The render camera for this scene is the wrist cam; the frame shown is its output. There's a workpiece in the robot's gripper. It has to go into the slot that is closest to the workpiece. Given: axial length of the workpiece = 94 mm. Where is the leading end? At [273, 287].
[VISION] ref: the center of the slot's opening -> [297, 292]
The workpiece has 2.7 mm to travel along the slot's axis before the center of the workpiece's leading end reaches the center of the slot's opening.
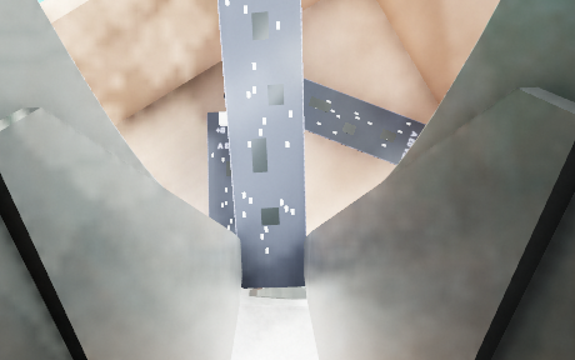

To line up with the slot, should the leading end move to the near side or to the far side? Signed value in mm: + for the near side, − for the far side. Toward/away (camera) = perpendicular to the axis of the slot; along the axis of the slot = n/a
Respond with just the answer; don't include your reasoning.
-2
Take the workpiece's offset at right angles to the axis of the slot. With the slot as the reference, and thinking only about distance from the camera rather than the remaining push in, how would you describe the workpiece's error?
Closer to the camera than the target
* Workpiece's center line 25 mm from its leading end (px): [269, 205]
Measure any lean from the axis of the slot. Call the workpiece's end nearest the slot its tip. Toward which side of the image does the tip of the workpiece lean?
Right
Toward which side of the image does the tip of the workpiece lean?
Right
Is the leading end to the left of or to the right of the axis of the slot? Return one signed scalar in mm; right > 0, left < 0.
-7
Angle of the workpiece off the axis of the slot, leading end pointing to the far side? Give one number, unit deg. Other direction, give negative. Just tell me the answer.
-2
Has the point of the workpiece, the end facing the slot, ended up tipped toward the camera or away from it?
Toward the camera
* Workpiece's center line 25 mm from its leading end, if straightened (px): [276, 206]
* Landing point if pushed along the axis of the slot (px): [273, 294]
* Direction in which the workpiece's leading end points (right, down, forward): [0.06, 0.96, 0.29]
